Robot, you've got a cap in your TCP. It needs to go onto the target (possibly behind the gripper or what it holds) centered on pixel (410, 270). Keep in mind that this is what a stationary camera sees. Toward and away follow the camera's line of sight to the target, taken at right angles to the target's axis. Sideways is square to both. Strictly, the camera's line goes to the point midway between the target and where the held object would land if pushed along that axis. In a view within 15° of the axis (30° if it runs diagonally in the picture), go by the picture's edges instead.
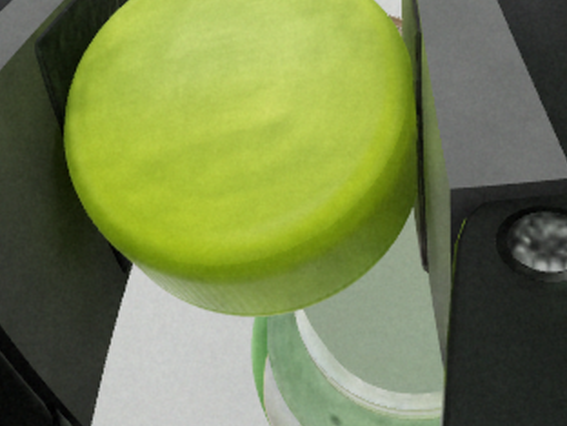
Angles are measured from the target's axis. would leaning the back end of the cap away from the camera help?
yes

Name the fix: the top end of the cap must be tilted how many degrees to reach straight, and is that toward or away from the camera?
2 degrees away from the camera

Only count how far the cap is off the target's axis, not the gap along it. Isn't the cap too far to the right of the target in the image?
No

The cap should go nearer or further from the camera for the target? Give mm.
Nearer, 8.6 mm.
